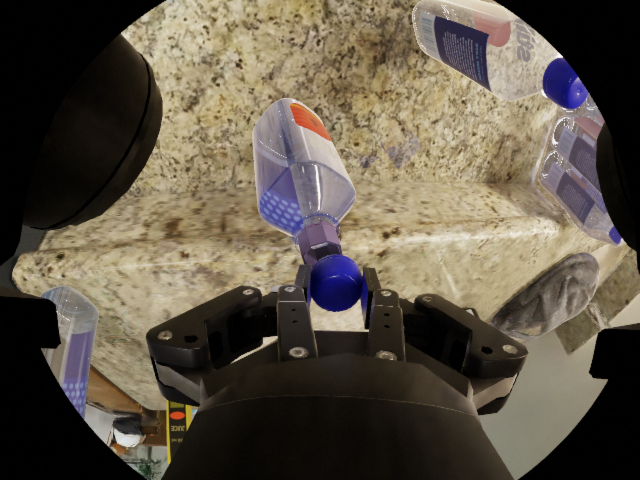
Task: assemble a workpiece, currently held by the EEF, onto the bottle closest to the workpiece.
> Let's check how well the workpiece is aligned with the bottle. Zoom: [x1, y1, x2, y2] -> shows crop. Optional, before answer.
[270, 230, 370, 330]
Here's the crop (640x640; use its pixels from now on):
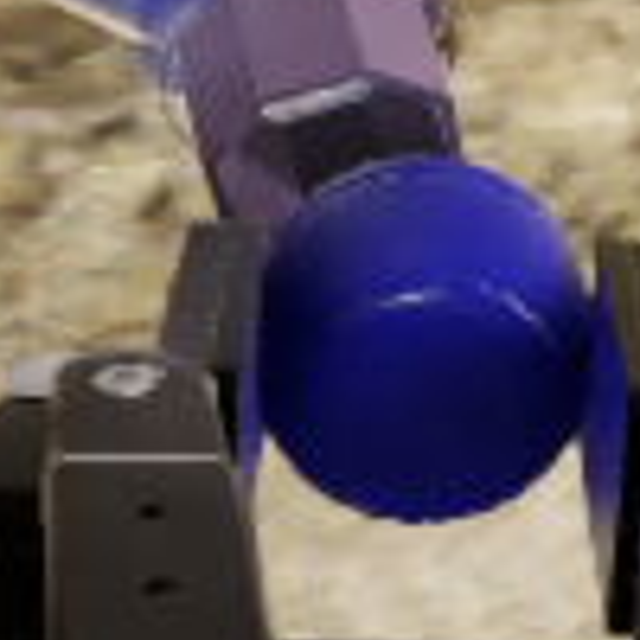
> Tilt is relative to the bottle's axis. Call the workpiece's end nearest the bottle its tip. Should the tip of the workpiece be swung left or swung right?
It should be swung left.
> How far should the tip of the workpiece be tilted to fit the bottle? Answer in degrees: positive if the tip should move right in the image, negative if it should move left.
-9°
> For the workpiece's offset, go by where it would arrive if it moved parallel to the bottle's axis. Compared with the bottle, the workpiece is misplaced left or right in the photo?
Right
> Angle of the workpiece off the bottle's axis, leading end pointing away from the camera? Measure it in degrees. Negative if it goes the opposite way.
+24
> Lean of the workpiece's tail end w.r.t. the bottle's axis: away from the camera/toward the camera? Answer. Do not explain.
Toward
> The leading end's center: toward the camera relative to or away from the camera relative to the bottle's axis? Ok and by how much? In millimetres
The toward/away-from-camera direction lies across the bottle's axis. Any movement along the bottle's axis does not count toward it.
Away, 9.5 mm
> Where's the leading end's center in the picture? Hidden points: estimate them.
[421, 291]
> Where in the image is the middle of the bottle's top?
[335, 165]
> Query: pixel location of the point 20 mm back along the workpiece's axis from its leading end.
[422, 409]
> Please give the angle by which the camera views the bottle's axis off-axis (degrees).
51°
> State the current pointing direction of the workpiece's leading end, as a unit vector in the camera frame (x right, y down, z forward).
[0.04, -0.43, 0.90]
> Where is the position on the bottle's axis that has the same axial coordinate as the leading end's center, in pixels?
[358, 248]
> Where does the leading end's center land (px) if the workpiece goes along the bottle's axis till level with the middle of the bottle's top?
[397, 210]
